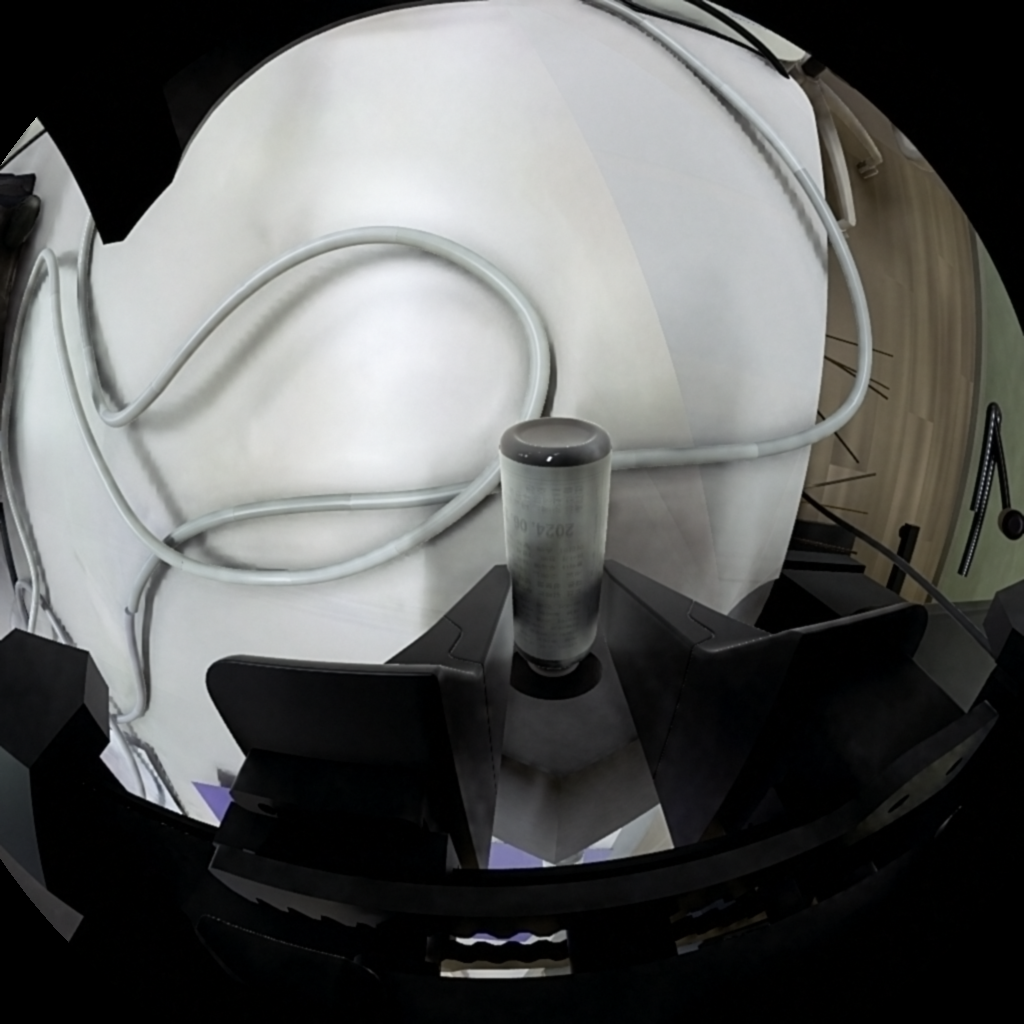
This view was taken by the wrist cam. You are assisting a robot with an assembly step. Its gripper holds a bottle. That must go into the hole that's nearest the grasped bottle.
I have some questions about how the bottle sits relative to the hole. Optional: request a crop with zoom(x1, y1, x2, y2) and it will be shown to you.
zoom(380, 330, 830, 780)
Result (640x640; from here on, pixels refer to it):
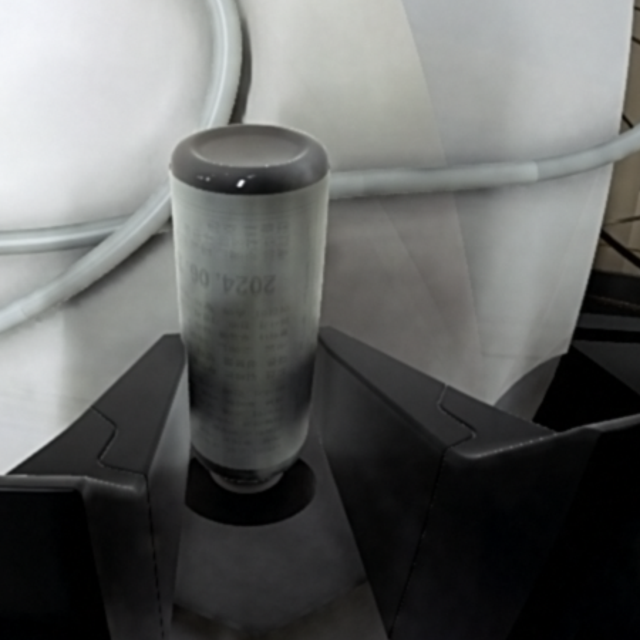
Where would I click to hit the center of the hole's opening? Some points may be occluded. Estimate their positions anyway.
[246, 481]
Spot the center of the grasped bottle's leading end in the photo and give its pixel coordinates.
[246, 464]
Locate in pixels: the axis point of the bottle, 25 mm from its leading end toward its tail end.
[248, 377]
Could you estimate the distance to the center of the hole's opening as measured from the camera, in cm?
13.0 cm
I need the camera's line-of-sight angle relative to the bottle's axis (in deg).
40.1
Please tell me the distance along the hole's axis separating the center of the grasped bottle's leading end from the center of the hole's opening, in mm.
2
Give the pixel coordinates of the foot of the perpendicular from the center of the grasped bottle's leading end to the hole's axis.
[246, 473]
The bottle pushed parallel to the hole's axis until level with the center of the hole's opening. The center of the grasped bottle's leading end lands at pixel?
[246, 472]
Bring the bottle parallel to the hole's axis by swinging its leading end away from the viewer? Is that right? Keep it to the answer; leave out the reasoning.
No
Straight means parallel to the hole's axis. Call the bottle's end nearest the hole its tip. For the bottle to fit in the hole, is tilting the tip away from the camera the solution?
No
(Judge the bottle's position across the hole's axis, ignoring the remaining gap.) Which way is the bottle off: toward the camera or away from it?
Away from the camera, 3 mm.
